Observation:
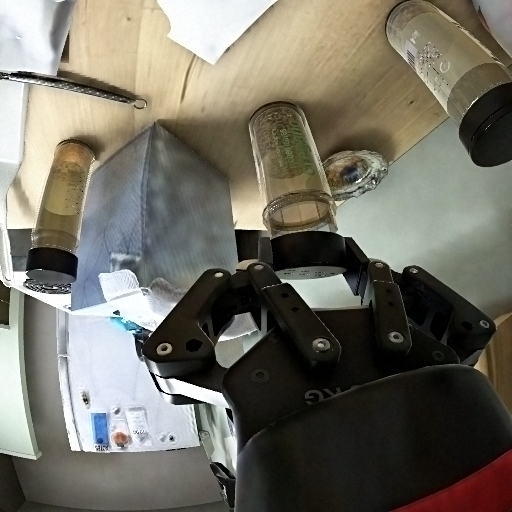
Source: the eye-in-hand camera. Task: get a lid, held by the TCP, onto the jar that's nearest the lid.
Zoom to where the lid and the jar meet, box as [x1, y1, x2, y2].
[240, 180, 380, 320]
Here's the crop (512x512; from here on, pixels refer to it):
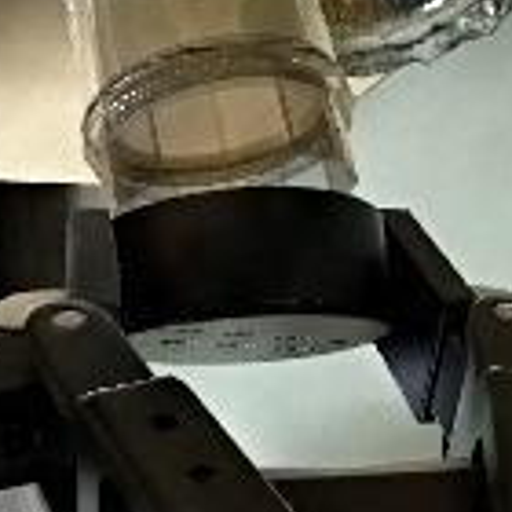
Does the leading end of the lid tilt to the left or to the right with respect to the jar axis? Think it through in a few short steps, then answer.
Leading end at (240, 232)
10 mm back along its center line: (244, 287)
If it were straight, that would be at (251, 286)
The difference has a component of 6.7 px to the left
At about 5.8 px/mm, that's 6.7 / 5.8 = 1.2 mm
Its rear end leans asin(1.2 / 10) = 7° that way, so its leading end points to the right
Final answer: Right
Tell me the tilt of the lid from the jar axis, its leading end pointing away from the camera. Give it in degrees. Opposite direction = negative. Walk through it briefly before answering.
If it were straight, the lid would be seen about 71° from end-on
It's seen about 74° from end-on
Its rear end leans 74 - 71 = 3° further from the camera, so its leading end points nearer to the camera
Final answer: -3
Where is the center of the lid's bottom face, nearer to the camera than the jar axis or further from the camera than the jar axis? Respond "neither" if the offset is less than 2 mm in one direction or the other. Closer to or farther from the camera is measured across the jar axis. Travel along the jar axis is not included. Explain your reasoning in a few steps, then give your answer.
Leading end at (240, 232), jar at (235, 206)
Gap along the axis ≈ 3.4 mm
Pushed straight on, it lands at (236, 213)
Its miss has a component of 7.8 px further from the camera
Scale that way ≈ 1.98 px/mm
Offset = 7.8 / 1.98 = 3.9 mm
Final answer: Further
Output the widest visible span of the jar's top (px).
251 px
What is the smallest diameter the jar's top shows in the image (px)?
88 px
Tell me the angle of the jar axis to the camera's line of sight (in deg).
70°
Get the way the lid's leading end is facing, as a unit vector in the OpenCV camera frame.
[-0.02, -0.97, 0.24]
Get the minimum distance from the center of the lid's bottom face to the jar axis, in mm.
4.0 mm
